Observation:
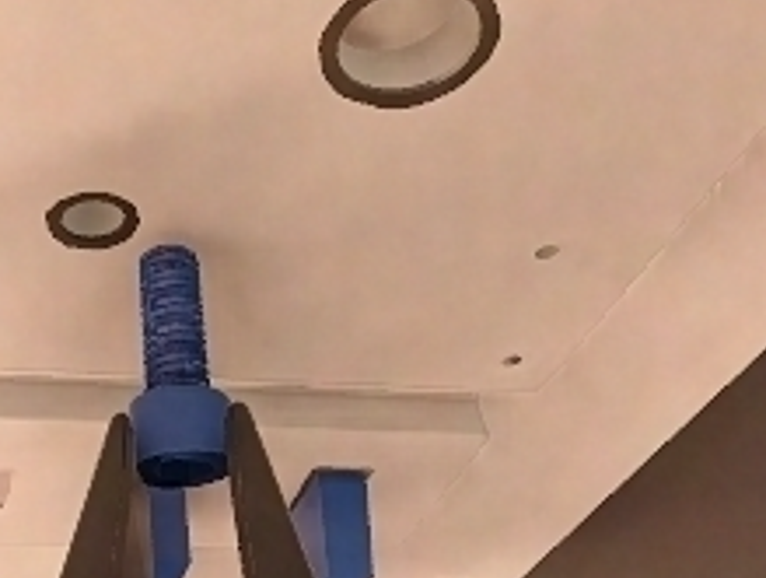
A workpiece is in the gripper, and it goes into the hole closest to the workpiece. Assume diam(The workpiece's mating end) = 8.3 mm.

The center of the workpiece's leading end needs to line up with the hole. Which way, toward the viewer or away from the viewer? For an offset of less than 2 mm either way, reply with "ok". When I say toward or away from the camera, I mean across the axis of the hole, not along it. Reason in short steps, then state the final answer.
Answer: Leading end at (168, 259), hole at (93, 221)
Gap along the axis ≈ 3.0 mm
Pushed straight in, it lands at (166, 242)
Its miss has a component of 26.4 px away from the viewer
Scale that way ≈ 4.48 px/mm
Offset = 26.4 / 4.48 = 5.9 mm
=> Toward
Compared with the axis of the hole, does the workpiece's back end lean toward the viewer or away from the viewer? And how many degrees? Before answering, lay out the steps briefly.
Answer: If it were straight, the workpiece would be seen about 54° from end-on
It's seen about 60° from end-on
Its back end leans 60 - 54 = 6° away from the viewer, so its leading end points toward the viewer
=> Away, 6 deg
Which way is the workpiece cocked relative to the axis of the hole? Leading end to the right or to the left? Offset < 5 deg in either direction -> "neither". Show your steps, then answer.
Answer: Leading end at (168, 259)
20 mm back along its center line: (179, 402)
If it were straight, that would be at (182, 394)
The difference has a component of 3.1 px to the left
At about 8.03 px/mm, that's 3.1 / 8.03 = 0.4 mm
Its back end leans asin(0.4 / 20) = 1° that way, so its leading end points to the right
=> neither
